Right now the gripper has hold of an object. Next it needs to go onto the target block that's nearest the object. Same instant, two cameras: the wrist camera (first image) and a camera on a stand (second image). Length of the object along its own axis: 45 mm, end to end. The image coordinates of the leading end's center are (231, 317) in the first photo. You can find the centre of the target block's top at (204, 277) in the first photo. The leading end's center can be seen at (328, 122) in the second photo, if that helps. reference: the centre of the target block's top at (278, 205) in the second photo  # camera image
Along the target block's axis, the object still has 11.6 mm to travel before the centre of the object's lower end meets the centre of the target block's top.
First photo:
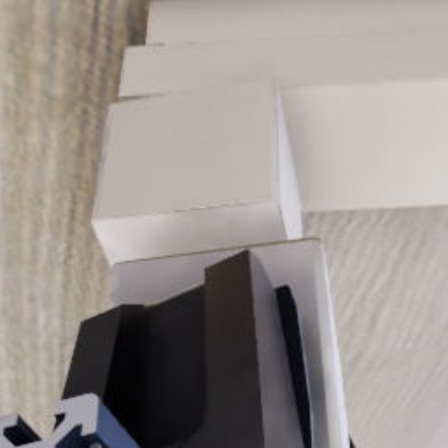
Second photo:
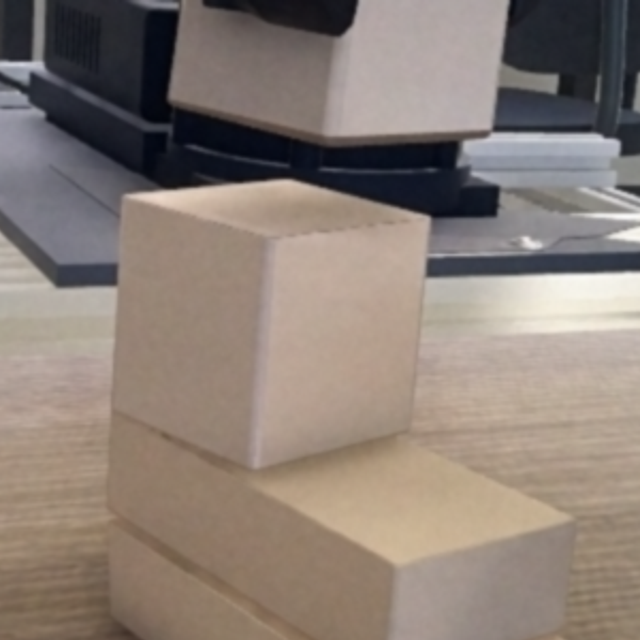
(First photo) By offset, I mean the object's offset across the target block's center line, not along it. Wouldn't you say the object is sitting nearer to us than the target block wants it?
Yes
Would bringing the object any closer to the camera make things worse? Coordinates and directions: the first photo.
Yes
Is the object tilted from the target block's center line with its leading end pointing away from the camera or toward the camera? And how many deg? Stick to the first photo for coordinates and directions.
1 degree away
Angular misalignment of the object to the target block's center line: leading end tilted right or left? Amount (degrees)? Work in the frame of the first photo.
1 degree left
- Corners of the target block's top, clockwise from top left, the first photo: (88, 220), (279, 196), (306, 327), (142, 345)
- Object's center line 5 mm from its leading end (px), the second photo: (332, 83)
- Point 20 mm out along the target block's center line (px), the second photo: (289, 52)
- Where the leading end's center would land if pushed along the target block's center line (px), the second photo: (321, 211)
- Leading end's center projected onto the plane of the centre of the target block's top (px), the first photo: (232, 261)
